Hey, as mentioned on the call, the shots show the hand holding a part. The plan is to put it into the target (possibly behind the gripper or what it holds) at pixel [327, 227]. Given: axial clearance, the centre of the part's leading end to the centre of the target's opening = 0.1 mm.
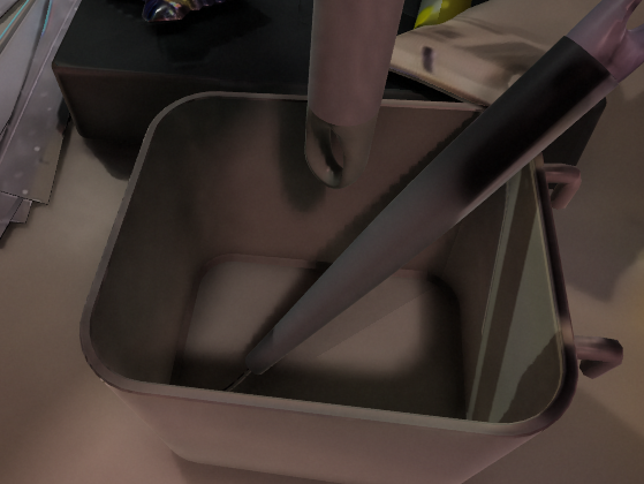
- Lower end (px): (332, 179)
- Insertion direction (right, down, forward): [0.06, 0.57, 0.82]
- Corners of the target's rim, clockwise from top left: (165, 93), (525, 112), (577, 433), (73, 373)
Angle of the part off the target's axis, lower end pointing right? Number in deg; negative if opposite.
-3
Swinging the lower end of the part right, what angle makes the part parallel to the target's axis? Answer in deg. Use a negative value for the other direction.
3
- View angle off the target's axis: 33°
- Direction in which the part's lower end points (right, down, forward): [0.01, 0.55, 0.84]
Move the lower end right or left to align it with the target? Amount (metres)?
Left, 0.0006 m
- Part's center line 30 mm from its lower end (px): (346, 77)
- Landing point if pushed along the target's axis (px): (332, 179)
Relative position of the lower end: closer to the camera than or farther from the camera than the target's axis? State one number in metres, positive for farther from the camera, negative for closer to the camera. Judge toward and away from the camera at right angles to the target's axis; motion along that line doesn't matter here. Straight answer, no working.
0.0127
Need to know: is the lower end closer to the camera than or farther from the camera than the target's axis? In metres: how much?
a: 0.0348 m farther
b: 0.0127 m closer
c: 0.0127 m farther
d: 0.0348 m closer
c
